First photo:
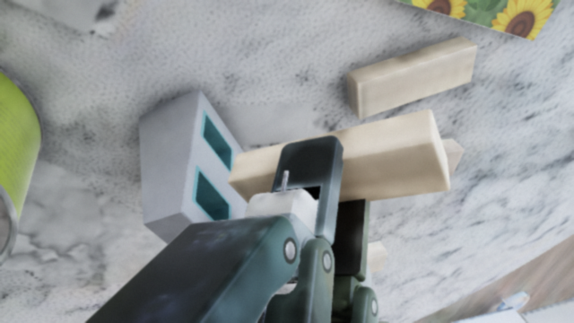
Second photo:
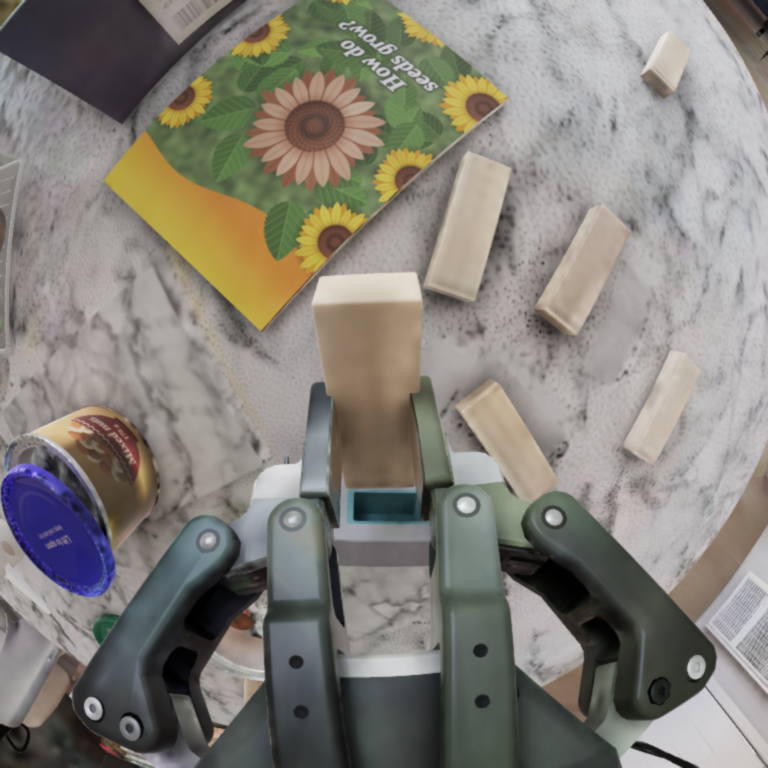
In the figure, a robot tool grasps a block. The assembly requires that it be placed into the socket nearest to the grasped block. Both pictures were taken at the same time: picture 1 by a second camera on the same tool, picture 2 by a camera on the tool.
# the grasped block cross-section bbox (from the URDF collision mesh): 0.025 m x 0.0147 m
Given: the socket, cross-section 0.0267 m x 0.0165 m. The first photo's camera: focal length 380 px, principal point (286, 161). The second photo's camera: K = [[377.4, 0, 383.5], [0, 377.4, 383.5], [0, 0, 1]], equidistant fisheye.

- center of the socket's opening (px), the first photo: (213, 203)
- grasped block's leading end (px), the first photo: (248, 186)
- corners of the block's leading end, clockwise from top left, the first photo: (236, 153), (267, 189), (259, 217), (226, 182)
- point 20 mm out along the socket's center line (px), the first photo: (255, 189)
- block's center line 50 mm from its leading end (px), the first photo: (364, 164)
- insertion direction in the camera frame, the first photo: [-0.93, 0.31, 0.22]
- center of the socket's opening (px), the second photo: (386, 506)
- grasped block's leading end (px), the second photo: (379, 472)
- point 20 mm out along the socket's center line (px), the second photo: (390, 468)
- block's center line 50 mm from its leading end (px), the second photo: (372, 368)
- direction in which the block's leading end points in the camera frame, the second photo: [0.03, 0.74, 0.67]
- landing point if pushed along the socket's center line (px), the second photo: (376, 507)
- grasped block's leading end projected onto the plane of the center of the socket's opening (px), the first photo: (209, 198)

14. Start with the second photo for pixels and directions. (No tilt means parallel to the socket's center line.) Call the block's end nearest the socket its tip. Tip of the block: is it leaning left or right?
Right.

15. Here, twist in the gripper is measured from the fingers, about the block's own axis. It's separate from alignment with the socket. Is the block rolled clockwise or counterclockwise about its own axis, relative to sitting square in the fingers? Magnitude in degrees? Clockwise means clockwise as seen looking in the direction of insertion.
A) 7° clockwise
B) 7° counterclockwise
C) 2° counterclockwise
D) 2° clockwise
D

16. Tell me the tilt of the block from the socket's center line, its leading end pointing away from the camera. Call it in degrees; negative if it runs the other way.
16

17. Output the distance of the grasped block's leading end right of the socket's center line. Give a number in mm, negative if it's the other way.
-4

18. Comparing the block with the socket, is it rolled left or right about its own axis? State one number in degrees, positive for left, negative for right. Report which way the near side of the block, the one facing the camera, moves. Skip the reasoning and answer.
2
